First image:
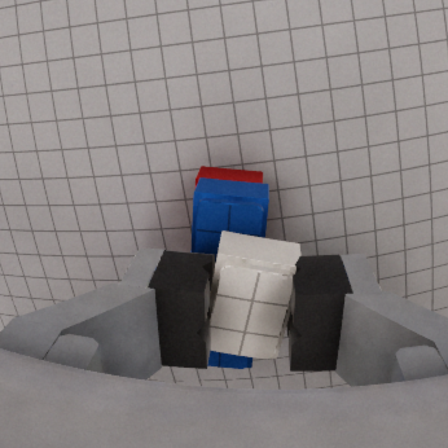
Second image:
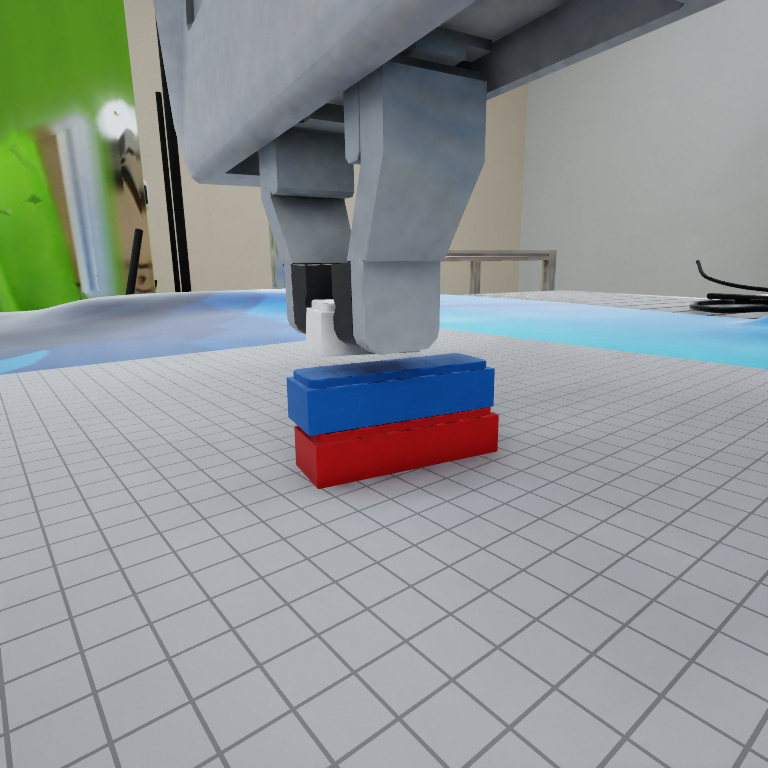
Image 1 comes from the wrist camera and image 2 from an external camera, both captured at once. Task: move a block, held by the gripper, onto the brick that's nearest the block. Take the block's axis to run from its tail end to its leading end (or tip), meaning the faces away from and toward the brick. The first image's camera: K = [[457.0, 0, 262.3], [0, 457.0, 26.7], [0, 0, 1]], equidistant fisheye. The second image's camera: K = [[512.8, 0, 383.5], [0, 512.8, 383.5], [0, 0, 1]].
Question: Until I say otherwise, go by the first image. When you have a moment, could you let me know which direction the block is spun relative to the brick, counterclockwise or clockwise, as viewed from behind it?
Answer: Clockwise

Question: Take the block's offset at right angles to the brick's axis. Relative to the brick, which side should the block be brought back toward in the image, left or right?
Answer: Left

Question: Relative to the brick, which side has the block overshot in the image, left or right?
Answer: Right

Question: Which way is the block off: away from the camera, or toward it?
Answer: toward

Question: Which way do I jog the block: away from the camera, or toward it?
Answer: away

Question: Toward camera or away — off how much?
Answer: 5.8 mm toward the camera.
